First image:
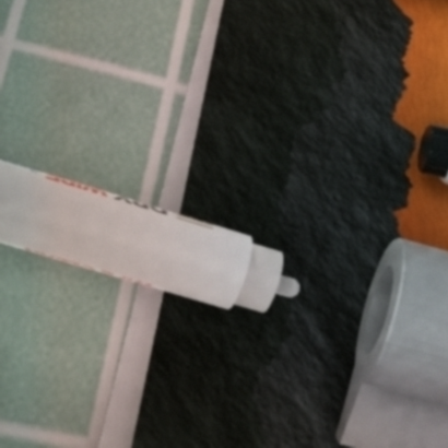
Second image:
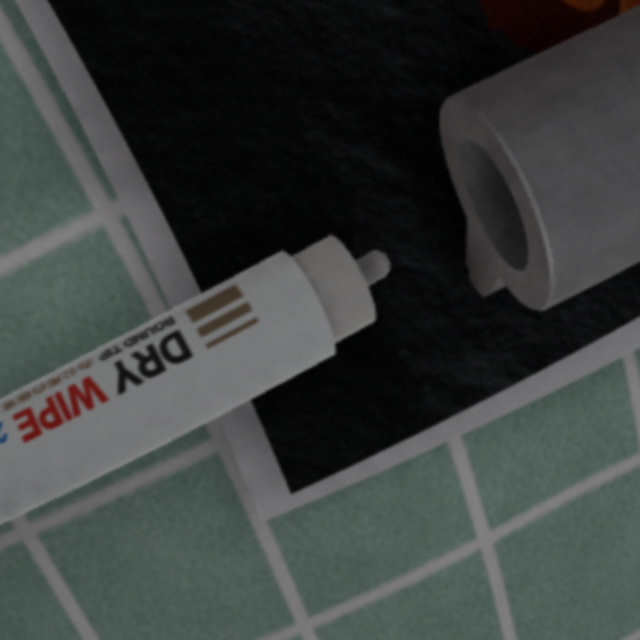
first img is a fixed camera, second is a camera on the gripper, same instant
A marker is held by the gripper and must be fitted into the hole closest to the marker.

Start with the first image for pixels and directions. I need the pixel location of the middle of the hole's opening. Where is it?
[378, 309]
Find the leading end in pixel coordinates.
[298, 290]
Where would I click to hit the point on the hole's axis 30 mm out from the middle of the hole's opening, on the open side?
[240, 273]
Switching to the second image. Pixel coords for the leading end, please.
[388, 258]
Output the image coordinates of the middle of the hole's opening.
[493, 204]
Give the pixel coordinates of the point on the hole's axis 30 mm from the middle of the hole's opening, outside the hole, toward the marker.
[307, 293]
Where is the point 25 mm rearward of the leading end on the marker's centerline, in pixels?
[232, 342]
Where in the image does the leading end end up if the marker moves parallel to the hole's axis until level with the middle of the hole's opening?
[494, 207]
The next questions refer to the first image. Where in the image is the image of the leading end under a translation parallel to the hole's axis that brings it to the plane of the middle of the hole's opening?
[378, 310]
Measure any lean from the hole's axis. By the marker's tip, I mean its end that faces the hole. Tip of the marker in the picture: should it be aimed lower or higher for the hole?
higher
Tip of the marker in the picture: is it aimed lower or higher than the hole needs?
lower
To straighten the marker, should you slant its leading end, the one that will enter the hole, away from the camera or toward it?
toward
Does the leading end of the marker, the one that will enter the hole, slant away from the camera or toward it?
away
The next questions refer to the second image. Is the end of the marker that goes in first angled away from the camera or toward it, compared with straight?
away
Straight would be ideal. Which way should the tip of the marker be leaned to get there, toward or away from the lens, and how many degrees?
Toward the lens, 5.0°
